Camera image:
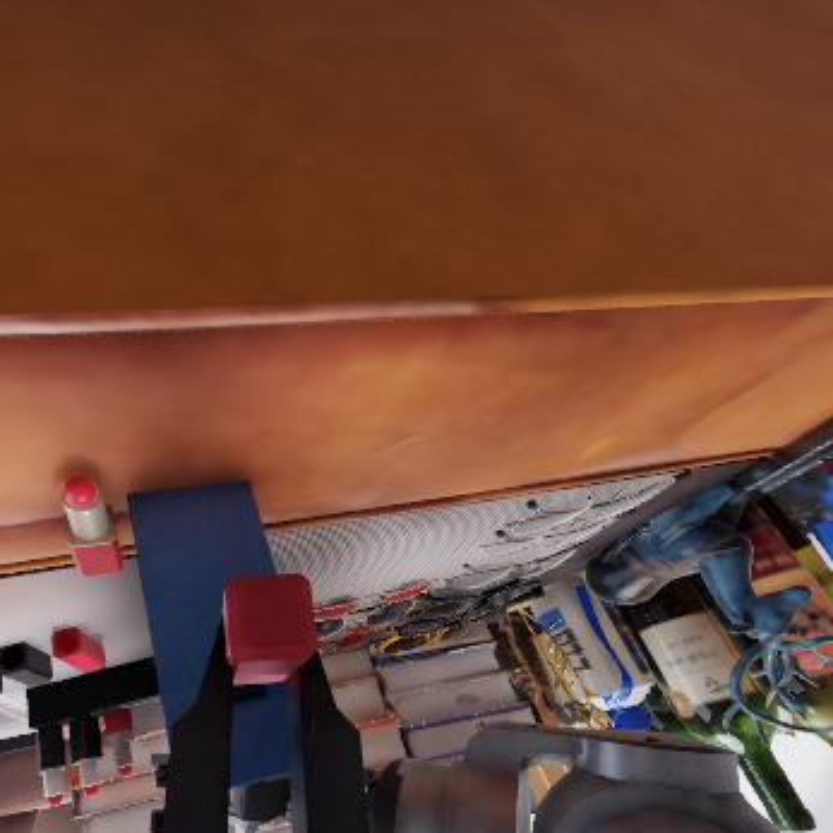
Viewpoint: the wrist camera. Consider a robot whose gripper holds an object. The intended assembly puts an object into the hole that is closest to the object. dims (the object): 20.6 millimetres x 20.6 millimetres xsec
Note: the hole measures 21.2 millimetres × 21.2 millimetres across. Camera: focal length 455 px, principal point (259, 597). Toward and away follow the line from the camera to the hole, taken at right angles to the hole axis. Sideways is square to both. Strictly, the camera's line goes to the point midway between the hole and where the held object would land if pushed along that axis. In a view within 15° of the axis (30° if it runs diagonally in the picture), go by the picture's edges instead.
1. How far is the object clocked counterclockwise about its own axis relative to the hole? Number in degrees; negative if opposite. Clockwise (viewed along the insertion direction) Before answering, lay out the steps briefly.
Across its leading end, its midline runs from (222, 653) to (285, 649)
Matched to the hole, that would run from (223, 658) to (284, 645)
So it's rolled about 8° clockwise
So: -8
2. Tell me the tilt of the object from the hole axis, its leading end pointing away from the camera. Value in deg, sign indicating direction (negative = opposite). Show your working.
Leading end at (254, 651)
30 mm back along its center line: (264, 630)
If it were straight, that would be at (270, 618)
The difference has a component of 13.2 px toward the camera
At about 3.47 px/mm, that's 13.2 / 3.47 = 3.8 mm
Its back end leans asin(3.8 / 30) = 7° that way, so its leading end points away from the camera
So: 7
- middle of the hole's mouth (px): (242, 673)
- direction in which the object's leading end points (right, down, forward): [-0.10, 0.30, 0.95]
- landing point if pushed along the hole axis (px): (243, 673)
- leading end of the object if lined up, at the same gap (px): (252, 651)
